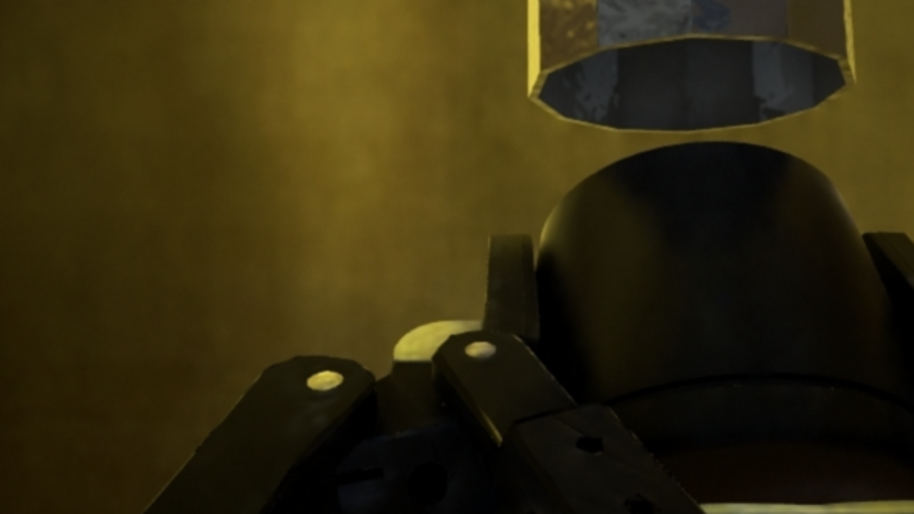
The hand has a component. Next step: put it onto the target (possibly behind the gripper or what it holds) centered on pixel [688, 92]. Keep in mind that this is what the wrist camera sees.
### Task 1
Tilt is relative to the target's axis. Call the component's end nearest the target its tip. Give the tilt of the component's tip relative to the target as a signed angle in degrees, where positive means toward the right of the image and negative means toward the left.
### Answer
-5°

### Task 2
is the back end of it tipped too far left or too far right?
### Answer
right

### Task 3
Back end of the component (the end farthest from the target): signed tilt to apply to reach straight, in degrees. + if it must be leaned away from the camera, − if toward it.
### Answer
27°

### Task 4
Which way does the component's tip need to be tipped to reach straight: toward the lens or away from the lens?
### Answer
Toward the lens, by 27°.

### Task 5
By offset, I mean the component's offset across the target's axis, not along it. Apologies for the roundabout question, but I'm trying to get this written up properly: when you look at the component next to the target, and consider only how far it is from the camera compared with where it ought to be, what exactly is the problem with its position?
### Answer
It's too far from the camera

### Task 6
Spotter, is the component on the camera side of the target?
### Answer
No

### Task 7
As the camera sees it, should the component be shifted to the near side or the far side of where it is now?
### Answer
the near side
